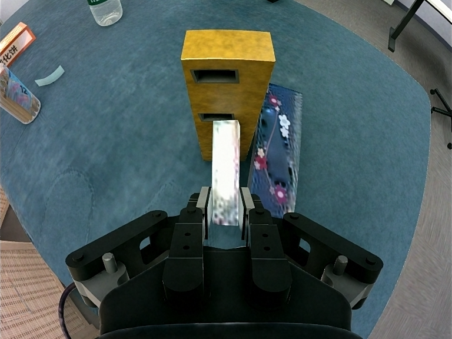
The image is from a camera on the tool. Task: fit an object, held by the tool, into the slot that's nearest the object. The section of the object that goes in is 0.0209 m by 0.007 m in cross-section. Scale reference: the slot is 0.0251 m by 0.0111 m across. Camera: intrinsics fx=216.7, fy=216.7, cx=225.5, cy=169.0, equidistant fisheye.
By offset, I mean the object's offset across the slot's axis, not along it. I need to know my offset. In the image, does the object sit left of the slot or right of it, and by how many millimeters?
Right of it, 7.6 mm
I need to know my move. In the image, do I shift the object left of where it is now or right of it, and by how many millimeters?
Left of it, 7.6 mm
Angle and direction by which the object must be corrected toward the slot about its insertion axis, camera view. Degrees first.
7.4° clockwise
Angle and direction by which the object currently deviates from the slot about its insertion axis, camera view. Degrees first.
7.4° counterclockwise
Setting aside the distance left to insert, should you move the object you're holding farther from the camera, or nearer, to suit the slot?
Nearer
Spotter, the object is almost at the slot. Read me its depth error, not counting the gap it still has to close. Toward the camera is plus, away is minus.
-4.4 mm
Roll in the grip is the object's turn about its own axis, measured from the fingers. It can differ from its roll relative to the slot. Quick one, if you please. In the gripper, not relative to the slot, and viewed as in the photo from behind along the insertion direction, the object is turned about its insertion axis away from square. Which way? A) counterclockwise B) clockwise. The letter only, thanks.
A
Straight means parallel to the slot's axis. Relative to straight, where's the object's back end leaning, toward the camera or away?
It's leaning away from the camera.
